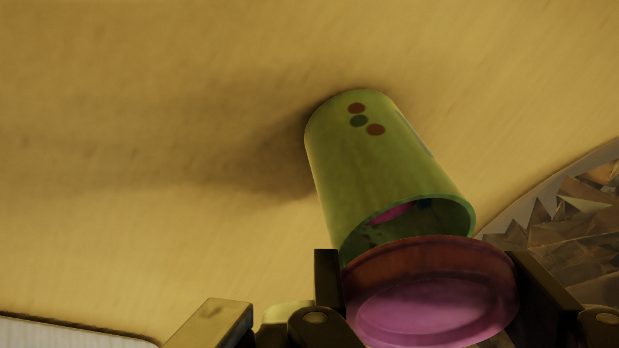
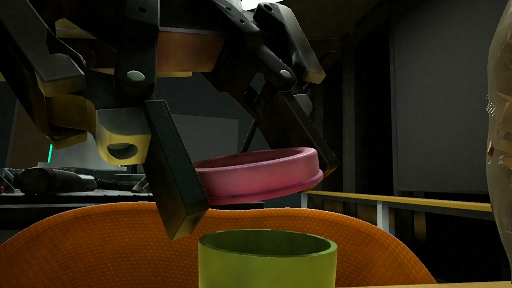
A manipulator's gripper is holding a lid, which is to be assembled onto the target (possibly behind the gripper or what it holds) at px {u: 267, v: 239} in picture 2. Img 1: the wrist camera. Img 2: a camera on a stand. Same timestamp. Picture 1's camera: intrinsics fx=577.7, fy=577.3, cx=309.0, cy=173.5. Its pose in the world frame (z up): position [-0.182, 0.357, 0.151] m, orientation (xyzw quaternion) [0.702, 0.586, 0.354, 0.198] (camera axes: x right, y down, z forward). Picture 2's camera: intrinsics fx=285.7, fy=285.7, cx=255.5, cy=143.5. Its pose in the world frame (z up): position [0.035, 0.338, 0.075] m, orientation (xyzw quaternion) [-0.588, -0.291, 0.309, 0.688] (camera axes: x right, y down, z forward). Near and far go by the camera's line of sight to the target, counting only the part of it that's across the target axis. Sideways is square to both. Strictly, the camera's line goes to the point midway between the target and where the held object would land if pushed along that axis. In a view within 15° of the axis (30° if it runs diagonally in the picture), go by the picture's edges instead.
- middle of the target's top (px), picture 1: (407, 244)
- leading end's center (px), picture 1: (423, 285)
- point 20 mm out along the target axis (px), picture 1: (434, 300)
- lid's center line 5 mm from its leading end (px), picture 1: (426, 302)
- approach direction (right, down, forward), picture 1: [-0.26, -0.69, 0.67]
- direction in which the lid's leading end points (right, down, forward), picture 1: [-0.01, -0.75, 0.66]
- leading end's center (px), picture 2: (251, 184)
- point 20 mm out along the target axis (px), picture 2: (269, 178)
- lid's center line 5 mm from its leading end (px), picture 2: (249, 170)
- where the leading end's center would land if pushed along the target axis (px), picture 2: (249, 237)
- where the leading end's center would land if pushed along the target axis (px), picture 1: (399, 235)
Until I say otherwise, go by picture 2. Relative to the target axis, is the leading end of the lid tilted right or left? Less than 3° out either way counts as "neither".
right
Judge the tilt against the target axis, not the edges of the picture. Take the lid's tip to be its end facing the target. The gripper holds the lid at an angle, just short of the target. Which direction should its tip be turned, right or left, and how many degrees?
Left, 10 degrees
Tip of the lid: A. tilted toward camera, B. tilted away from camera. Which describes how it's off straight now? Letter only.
B
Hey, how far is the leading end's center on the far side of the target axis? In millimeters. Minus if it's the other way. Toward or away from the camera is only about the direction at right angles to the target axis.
2.5
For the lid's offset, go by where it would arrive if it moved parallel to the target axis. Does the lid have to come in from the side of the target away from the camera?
Yes
